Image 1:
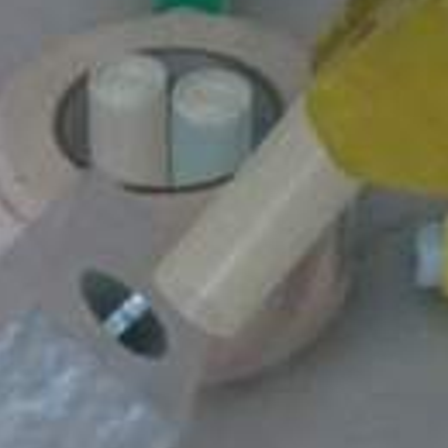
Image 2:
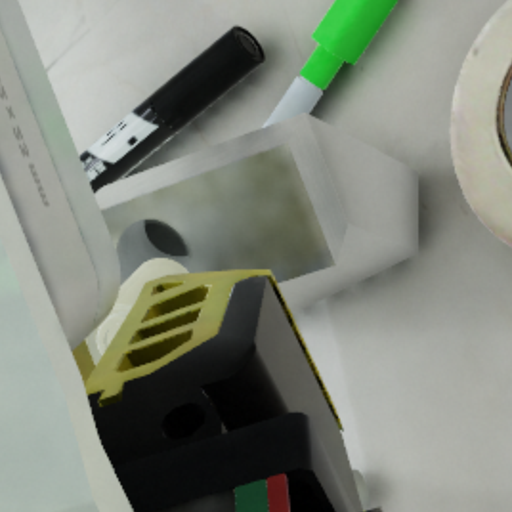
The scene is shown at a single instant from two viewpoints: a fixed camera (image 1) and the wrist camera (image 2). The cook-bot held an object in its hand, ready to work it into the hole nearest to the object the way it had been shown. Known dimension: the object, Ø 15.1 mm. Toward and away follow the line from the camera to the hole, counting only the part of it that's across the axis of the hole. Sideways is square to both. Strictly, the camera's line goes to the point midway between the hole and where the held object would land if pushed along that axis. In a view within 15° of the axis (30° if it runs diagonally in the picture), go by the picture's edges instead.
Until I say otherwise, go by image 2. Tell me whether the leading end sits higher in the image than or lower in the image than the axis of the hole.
Lower
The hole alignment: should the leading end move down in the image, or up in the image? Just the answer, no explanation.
Up
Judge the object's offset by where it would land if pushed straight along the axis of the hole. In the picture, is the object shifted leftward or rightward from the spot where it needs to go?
It's shifted rightward.
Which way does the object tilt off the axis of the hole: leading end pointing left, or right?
Left
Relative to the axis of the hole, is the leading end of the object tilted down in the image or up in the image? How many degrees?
Down, 8°
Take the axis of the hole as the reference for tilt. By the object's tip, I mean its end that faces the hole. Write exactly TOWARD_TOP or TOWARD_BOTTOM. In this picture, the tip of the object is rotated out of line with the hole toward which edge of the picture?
TOWARD_BOTTOM
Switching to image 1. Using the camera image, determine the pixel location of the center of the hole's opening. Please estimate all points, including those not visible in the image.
(124, 314)
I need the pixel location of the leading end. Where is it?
(194, 304)
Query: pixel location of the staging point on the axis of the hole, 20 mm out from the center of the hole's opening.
(217, 226)
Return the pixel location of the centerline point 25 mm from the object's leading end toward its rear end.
(302, 174)
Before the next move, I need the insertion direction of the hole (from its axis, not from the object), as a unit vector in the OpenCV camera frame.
[-0.57, 0.61, 0.55]
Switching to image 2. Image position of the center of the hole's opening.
(152, 256)
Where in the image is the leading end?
(162, 291)
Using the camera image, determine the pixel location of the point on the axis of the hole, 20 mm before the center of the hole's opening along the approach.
(127, 287)
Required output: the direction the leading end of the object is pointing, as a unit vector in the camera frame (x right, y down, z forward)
[0.20, -0.23, 0.95]
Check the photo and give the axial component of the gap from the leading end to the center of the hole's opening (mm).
7.7 mm
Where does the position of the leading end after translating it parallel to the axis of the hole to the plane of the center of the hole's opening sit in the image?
(171, 279)
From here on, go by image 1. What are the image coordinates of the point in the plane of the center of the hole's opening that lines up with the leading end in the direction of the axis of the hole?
(159, 336)
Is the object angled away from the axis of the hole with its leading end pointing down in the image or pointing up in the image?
Down
